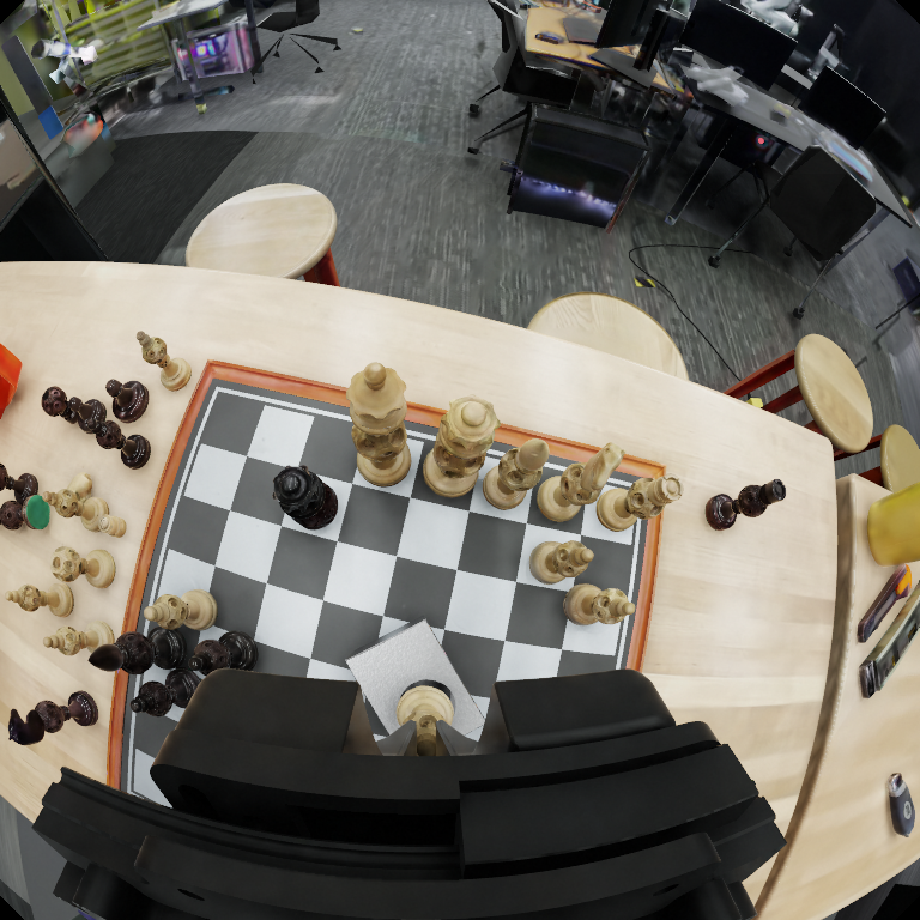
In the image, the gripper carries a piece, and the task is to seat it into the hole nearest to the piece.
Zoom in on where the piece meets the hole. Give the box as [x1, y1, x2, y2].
[350, 650, 500, 800]
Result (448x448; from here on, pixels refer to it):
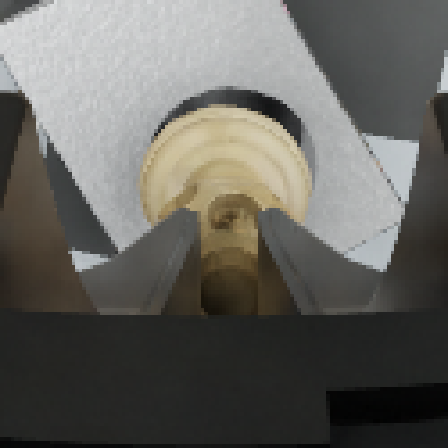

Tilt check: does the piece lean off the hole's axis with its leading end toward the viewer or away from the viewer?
away

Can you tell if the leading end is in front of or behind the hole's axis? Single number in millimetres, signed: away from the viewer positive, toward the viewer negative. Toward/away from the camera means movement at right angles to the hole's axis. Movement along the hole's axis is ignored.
-0.9

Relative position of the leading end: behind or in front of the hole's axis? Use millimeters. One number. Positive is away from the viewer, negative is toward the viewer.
-0.9

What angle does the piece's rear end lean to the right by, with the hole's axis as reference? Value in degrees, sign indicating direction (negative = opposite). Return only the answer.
-0.7

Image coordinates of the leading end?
[224, 186]

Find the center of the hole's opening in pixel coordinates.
[231, 168]

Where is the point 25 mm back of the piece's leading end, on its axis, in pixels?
[225, 220]

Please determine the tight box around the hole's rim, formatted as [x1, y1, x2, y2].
[146, 88, 316, 246]

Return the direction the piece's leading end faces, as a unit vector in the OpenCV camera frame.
[-0.09, 0.36, 0.93]

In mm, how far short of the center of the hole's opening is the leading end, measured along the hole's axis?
Can't tell exactly at this size: roughly 0 to 23 mm. A closer look would help.

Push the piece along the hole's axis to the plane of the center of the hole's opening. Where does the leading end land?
[221, 164]

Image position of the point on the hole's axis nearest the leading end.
[235, 190]
